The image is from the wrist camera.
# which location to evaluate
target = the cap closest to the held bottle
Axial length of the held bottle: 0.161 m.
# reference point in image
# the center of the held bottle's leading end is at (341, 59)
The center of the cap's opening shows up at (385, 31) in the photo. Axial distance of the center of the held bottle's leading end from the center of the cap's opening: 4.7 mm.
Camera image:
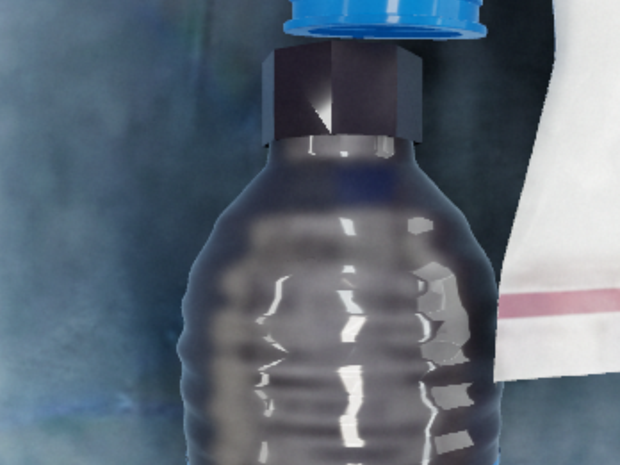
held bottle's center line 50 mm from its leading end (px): (342, 349)
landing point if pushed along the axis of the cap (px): (341, 32)
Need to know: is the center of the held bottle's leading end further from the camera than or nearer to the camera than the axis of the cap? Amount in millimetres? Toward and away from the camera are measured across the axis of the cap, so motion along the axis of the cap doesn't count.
Can't tell exactly from this view: probably between 8.0 mm nearer and 7.0 mm further. A closer look or another angle would help.
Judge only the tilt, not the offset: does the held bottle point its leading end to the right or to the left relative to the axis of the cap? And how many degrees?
left, 1 deg
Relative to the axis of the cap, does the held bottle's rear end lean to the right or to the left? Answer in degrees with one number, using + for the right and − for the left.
1
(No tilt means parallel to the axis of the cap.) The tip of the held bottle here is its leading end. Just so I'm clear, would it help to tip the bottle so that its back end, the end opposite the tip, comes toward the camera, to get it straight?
No
